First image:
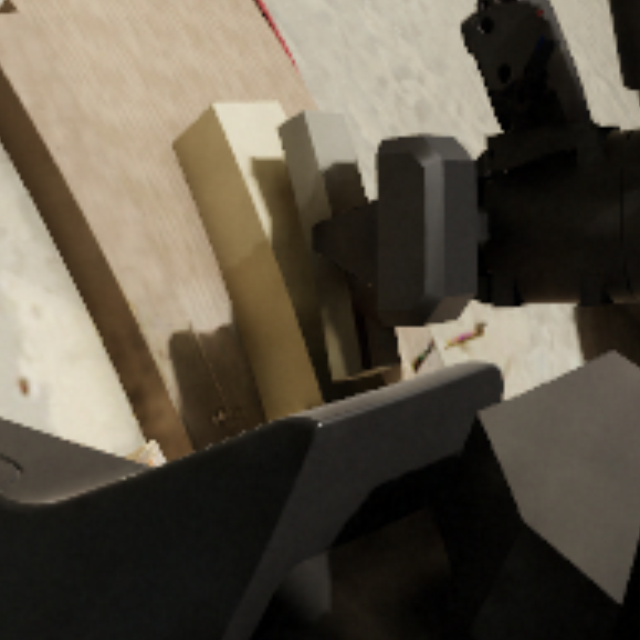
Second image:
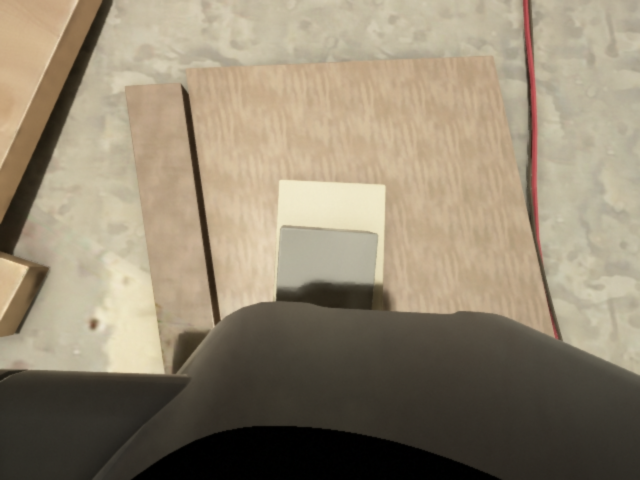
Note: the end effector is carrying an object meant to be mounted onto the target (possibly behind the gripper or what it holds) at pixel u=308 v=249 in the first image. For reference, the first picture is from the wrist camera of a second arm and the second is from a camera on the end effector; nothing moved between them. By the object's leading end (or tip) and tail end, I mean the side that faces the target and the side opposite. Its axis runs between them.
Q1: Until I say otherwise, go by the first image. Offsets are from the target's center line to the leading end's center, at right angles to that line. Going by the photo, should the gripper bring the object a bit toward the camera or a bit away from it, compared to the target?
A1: A bit away from the camera, 7 mm.
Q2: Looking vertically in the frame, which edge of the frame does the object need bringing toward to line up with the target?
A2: The top edge
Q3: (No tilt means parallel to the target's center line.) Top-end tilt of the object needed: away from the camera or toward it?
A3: The top end needs tilting 1.9° toward the camera.
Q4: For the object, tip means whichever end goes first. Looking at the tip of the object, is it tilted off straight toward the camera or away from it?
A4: Toward
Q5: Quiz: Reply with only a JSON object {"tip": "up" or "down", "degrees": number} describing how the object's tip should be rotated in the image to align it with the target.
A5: {"tip": "down", "degrees": 10.2}
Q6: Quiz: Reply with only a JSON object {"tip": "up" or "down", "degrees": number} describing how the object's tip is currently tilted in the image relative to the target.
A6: {"tip": "up", "degrees": 10.2}
